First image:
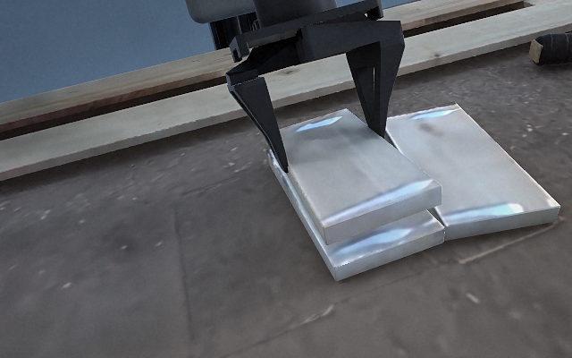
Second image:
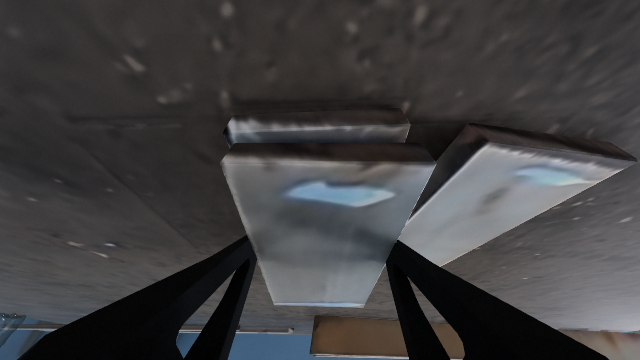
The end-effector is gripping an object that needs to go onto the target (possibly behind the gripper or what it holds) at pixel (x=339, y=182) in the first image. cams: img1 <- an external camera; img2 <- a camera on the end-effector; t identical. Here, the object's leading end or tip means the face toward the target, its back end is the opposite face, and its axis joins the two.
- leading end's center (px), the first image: (339, 170)
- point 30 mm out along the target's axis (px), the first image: (336, 150)
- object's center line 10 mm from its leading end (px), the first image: (338, 159)
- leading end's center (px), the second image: (320, 243)
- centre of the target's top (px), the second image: (319, 225)
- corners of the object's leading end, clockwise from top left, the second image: (228, 137), (422, 143), (361, 290), (276, 287)
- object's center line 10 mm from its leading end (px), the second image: (320, 257)
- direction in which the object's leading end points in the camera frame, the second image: [0.03, -0.65, 0.76]
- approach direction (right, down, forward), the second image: [0.02, -0.74, 0.68]
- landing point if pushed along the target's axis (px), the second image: (320, 226)
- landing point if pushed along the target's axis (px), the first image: (341, 183)
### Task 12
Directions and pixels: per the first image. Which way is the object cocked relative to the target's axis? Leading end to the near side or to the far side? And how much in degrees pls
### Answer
near side, 6 deg
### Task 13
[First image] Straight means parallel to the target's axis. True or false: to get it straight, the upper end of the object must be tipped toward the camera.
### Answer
True
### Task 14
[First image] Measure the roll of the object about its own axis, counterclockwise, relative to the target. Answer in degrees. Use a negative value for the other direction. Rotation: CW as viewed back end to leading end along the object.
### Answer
-3
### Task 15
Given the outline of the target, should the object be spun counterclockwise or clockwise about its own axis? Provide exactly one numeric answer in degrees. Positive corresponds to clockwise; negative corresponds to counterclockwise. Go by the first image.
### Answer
-3
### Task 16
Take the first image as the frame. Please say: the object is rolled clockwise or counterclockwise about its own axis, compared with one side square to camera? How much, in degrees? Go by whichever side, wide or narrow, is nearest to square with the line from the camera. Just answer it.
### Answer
counterclockwise, 17 deg
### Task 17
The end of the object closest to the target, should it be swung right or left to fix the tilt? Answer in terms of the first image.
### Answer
It should be swung left.
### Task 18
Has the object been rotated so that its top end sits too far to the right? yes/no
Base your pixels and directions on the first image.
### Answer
no
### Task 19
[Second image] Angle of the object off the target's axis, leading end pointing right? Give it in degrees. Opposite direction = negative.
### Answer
1
